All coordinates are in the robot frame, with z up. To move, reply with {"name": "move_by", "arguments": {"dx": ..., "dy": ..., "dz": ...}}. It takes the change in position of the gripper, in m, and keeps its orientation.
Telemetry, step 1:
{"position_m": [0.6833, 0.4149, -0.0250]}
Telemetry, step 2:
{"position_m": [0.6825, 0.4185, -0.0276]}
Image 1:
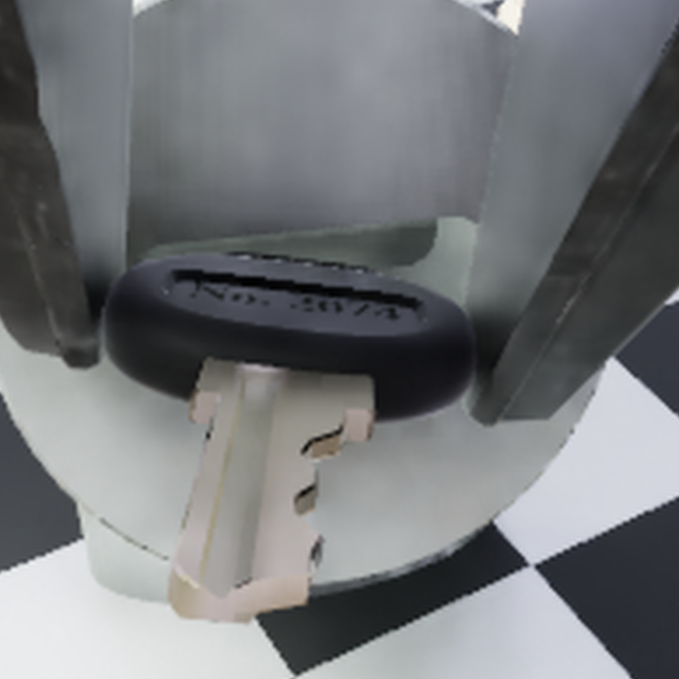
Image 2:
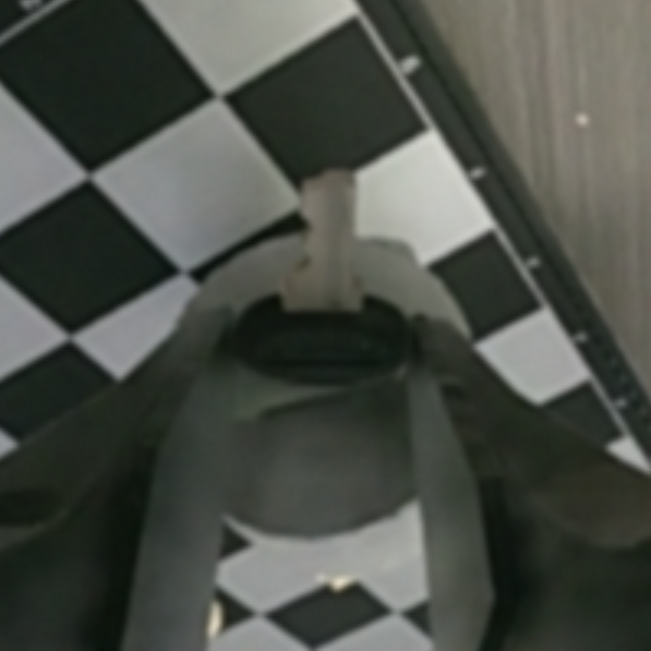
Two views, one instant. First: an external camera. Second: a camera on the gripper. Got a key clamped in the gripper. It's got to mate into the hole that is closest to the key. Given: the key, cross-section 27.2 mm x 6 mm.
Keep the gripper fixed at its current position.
{"name": "move_by", "arguments": {"dx": 0.0000, "dy": 0.0000, "dz": 0.0000}}
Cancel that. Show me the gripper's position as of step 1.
[0.6833, 0.4149, -0.0250]
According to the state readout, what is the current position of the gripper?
[0.6825, 0.4185, -0.0276]
